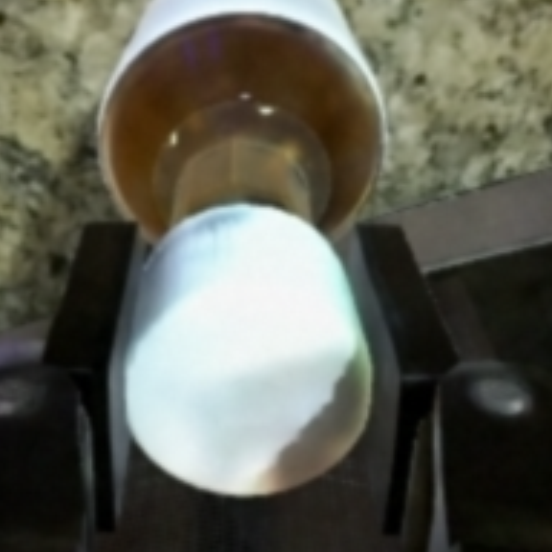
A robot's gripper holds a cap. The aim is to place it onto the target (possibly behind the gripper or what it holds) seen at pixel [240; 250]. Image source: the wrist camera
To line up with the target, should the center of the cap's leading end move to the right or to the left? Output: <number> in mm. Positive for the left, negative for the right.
0.4
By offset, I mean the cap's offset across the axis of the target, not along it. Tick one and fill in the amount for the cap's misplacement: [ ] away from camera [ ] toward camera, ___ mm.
Toward camera, 3.3 mm
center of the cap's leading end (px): (243, 302)
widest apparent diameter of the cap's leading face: 211 px
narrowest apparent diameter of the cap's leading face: 186 px
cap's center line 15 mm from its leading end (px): (245, 361)
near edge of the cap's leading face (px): (242, 203)
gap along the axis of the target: 22.6 mm
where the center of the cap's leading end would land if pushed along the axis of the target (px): (242, 232)
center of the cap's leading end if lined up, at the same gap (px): (240, 322)
